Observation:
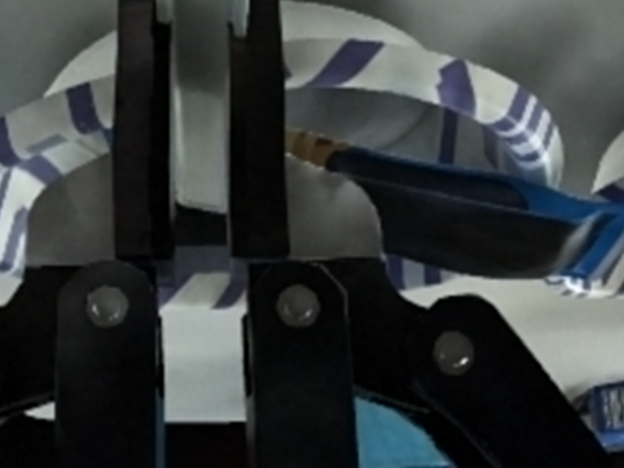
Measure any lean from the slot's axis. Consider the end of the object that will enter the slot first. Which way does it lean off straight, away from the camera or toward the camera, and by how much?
Toward the camera, 2.0°
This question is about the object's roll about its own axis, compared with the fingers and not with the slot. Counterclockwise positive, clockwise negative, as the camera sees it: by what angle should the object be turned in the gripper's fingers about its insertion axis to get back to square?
11.8°
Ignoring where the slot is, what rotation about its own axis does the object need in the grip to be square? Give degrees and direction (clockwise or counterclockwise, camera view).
11.8° counterclockwise
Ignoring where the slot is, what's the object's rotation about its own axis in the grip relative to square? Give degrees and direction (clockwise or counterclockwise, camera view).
11.8° clockwise
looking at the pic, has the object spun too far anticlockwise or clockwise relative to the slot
clockwise
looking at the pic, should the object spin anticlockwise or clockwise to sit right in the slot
anticlockwise
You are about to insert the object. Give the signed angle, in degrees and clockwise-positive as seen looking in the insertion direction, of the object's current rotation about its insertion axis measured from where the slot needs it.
+11.6°
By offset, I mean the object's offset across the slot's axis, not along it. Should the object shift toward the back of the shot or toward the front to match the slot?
Toward the back
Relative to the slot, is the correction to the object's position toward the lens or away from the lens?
Away from the lens
